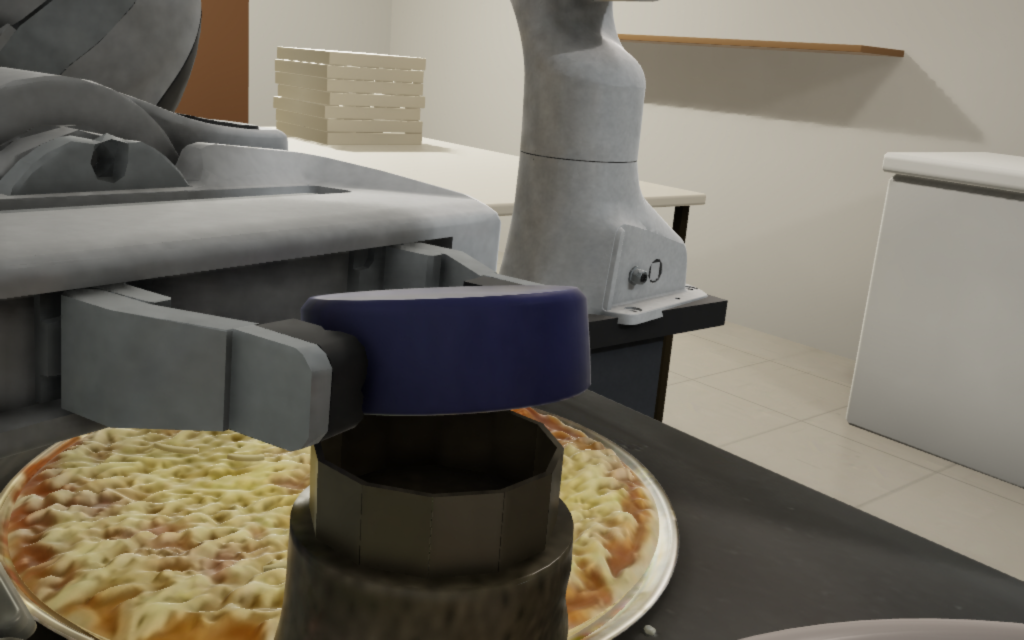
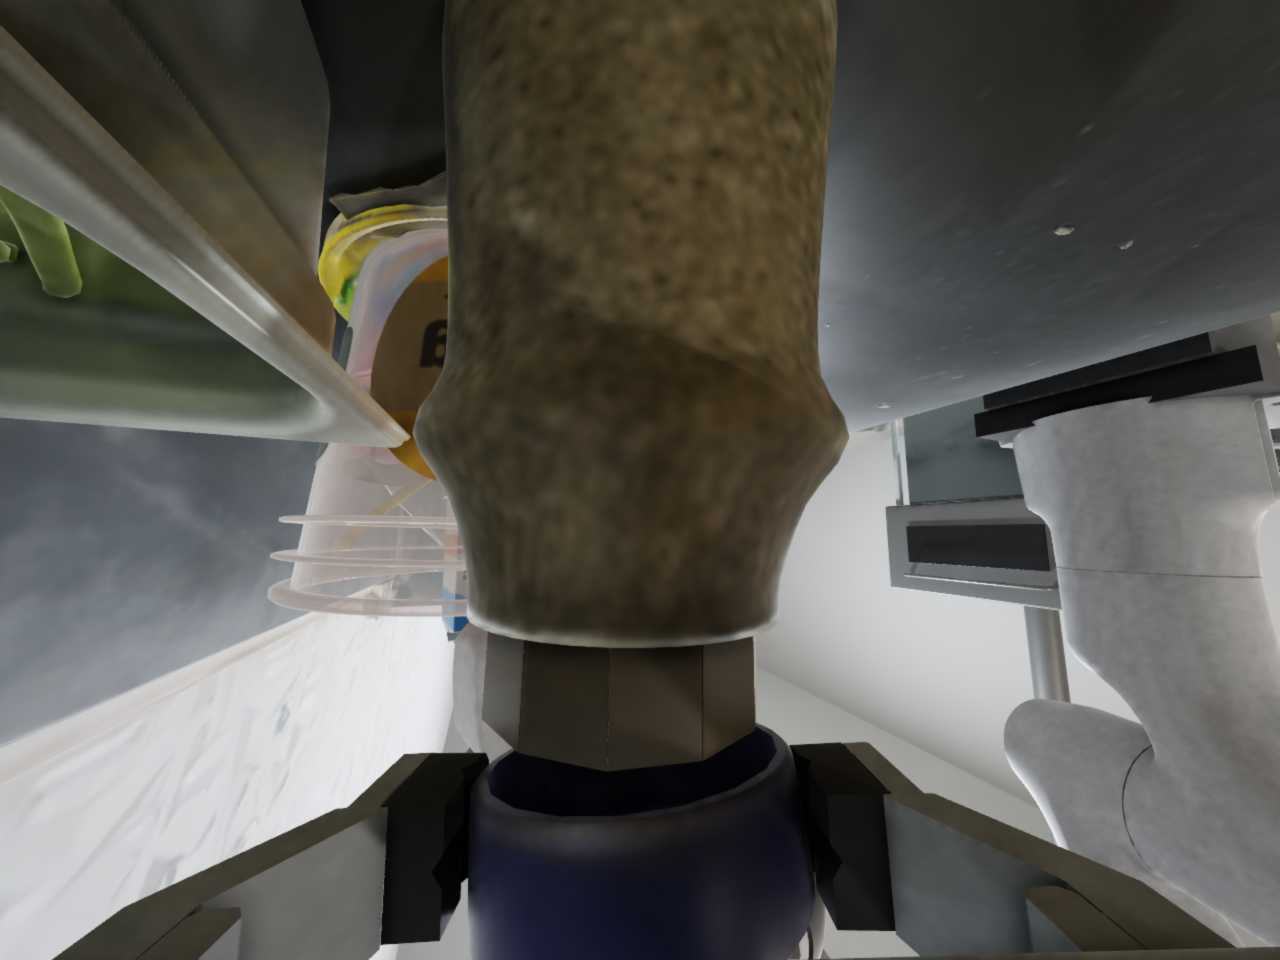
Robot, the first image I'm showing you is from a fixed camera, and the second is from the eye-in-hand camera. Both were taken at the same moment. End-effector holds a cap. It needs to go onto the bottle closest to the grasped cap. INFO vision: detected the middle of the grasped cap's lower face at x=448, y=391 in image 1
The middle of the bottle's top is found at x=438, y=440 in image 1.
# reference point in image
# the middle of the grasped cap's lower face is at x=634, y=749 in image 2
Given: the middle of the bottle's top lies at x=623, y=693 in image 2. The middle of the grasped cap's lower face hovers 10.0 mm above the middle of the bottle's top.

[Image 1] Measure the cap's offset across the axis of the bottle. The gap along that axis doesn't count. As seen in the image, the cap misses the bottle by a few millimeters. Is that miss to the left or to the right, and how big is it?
To the right, 1.4 mm
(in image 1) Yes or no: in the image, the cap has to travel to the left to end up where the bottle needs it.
Yes
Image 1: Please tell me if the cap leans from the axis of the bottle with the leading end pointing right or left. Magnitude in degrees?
Right, 6°
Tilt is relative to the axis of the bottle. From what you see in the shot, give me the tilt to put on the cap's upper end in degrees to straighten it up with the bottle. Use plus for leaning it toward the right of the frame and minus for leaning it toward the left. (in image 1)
6°
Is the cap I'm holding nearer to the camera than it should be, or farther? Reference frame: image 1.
It's farther than it should be.
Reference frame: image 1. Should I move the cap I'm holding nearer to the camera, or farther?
I should move it nearer.
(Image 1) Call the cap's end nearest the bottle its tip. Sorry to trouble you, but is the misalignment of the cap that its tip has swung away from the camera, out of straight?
No
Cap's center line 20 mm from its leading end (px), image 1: x=444, y=292
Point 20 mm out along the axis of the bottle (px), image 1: x=444, y=346
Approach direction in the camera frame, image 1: [-0.08, 0.96, 0.27]
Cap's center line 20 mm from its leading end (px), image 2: x=644, y=883
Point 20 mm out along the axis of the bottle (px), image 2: x=620, y=807
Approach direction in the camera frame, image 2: [0.02, -0.99, 0.14]
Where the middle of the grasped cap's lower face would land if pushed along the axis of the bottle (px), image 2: x=635, y=693
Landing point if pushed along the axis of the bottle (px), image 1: x=445, y=437
